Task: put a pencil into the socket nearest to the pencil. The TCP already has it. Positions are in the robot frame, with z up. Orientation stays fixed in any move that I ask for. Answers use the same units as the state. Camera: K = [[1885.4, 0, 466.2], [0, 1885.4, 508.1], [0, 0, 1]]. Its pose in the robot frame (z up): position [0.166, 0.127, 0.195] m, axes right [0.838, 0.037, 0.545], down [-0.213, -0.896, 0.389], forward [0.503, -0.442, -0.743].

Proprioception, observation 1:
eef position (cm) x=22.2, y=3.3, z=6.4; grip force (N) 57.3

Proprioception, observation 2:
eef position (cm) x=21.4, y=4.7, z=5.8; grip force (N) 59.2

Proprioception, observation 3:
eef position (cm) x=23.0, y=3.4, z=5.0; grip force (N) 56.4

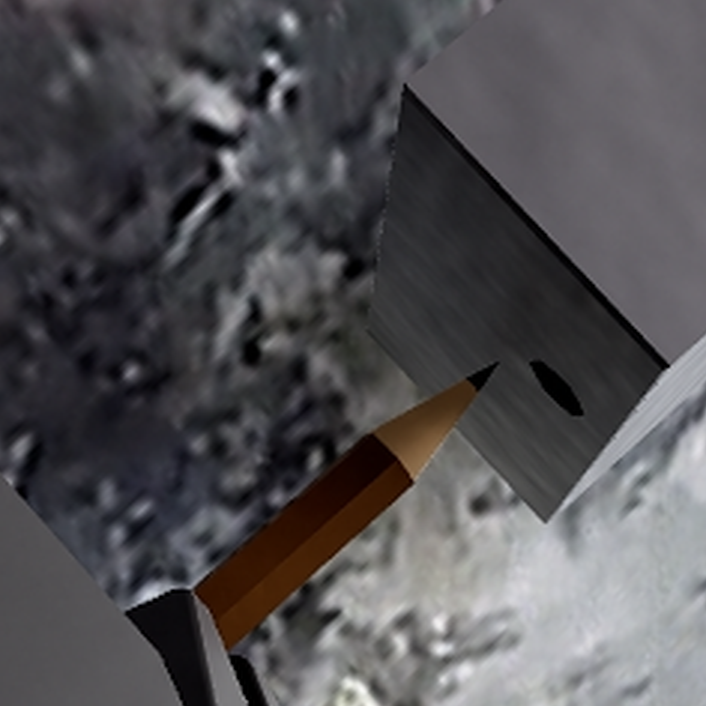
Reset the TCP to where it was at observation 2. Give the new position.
x=21.4, y=4.7, z=5.8
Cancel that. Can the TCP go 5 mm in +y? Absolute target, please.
x=23.0, y=3.9, z=5.0
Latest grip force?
56.4 N
